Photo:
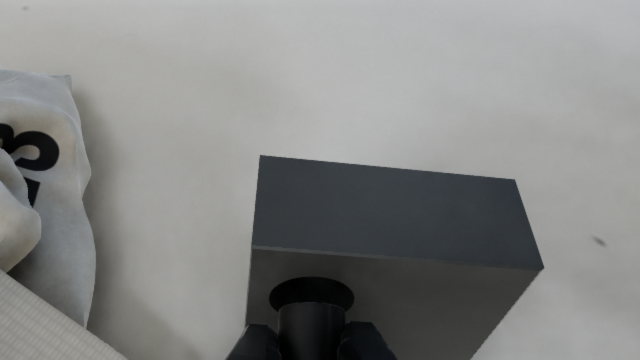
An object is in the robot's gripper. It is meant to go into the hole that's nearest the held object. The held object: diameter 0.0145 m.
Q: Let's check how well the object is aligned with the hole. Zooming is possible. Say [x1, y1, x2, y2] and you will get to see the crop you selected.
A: [230, 200, 390, 360]
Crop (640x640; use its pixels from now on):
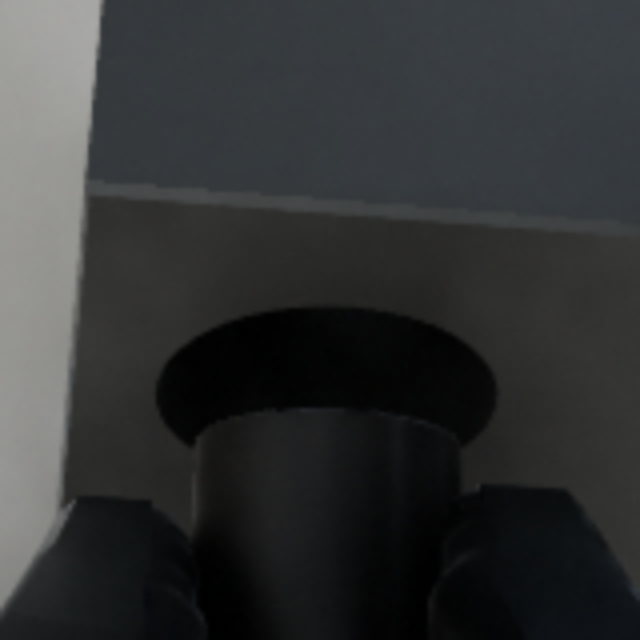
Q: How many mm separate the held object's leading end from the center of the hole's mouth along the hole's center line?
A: 3.9 mm
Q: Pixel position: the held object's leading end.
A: [328, 443]
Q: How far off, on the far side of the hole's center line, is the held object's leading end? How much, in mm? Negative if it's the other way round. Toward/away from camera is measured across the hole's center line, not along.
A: -2.0
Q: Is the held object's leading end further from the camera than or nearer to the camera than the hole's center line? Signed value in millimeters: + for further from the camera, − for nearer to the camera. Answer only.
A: -2.0
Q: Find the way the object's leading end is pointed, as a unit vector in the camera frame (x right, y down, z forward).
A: [0.01, -0.88, 0.48]
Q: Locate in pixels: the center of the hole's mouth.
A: [326, 399]
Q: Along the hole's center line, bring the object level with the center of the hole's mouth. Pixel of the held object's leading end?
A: [329, 380]
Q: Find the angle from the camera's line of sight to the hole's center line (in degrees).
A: 60 degrees
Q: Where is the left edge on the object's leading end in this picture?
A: [195, 441]
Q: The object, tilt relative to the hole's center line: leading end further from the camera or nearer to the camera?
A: nearer
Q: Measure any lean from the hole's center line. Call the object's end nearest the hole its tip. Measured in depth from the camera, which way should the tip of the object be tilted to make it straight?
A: Away from the camera
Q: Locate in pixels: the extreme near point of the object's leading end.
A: [328, 405]
